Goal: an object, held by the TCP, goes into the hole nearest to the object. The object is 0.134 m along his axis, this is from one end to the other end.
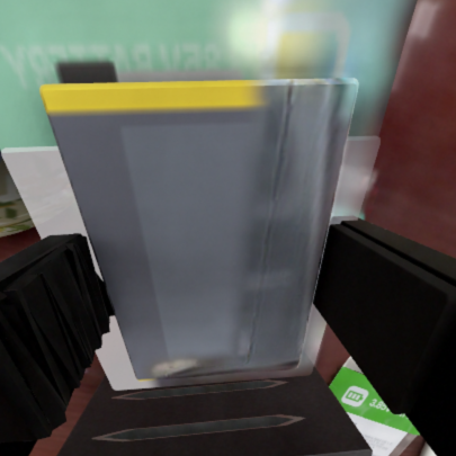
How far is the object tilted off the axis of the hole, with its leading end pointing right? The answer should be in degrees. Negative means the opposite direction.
1
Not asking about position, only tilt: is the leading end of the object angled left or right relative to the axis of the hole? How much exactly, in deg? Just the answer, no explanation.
1° right
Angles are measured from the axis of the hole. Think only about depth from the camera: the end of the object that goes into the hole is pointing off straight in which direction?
Away from the camera
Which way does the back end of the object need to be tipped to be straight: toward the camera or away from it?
The back end needs to be tipped away from the camera.
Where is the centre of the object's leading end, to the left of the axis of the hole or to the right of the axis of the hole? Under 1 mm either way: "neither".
Right
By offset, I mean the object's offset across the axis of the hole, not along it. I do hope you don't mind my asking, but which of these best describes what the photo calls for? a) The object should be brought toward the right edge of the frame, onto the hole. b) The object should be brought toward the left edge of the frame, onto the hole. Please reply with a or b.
b
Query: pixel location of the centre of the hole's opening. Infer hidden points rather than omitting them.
(200, 427)
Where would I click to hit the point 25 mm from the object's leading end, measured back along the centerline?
(211, 339)
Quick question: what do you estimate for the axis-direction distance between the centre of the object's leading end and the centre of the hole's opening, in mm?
23.0
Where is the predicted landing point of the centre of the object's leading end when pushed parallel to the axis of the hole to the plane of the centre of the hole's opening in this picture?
(219, 426)
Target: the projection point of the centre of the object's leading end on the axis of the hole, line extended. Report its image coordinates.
(195, 385)
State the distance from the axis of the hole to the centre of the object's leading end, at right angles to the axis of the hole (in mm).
8.3
